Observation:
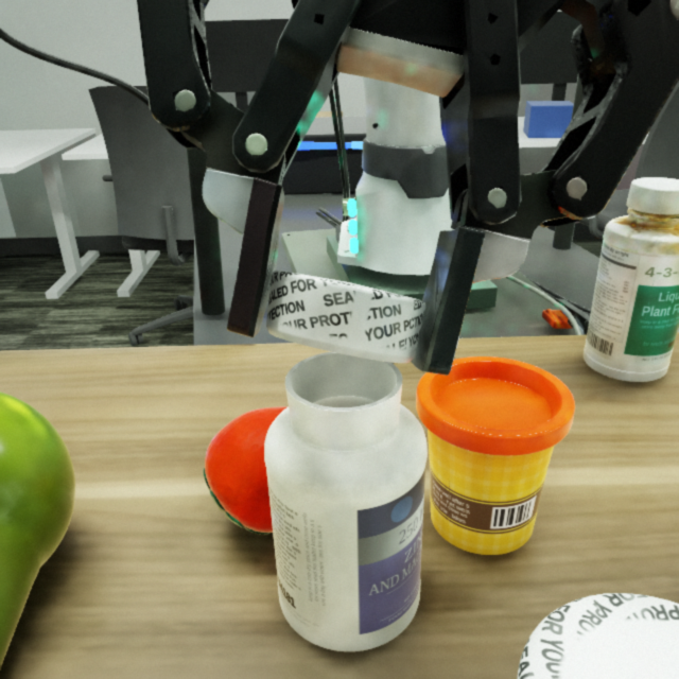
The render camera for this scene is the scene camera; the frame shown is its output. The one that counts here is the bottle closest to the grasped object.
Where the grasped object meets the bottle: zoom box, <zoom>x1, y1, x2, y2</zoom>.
<zoom>210, 250, 430, 470</zoom>
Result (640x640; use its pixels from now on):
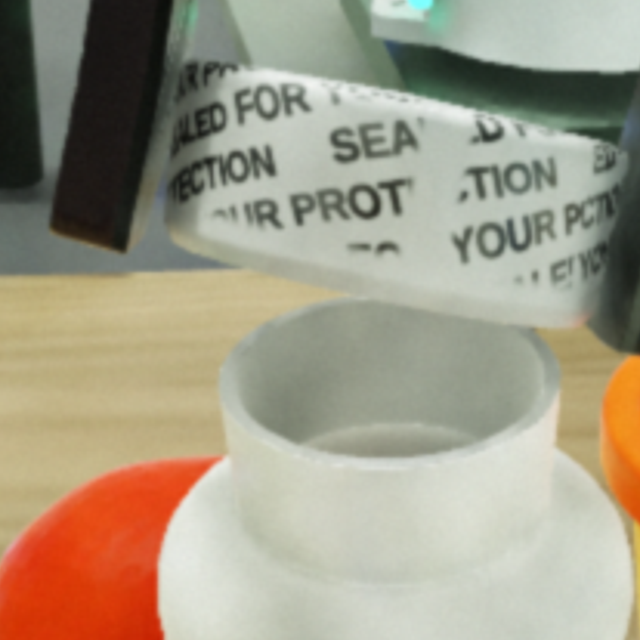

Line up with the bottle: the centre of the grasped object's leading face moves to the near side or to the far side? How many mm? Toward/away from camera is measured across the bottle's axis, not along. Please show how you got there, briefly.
Lower end at (378, 285), bottle at (389, 372)
Gap along the axis ≈ 10.0 mm
Pushed straight on, it lands at (381, 382)
Its miss has a component of 10.1 px to the near side
Scale that way ≈ 5.61 px/mm
Offset = 10.1 / 5.61 = 1.8 mm
Answer: far side, 1.8 mm

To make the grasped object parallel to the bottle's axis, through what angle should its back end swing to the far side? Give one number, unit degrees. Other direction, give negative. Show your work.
If it were straight, the grasped object would be seen about 62° from end-on
It's seen about 85° from end-on
Its back end leans 85 - 62 = 23° to the far side, so its lower end points to the near side
Answer: -23

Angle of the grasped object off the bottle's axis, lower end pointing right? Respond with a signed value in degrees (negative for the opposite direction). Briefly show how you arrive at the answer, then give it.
Lower end at (378, 285)
10 mm back along its center line: (399, 175)
If it were straight, that would be at (375, 183)
The difference has a component of 24.3 px right
At about 11.45 px/mm, that's 24.3 / 11.45 = 2.1 mm
Its back end leans asin(2.1 / 10) = 12° that way, so its lower end points left
Answer: -12

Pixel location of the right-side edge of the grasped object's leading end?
(589, 325)

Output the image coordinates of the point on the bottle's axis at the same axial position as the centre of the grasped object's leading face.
(386, 276)
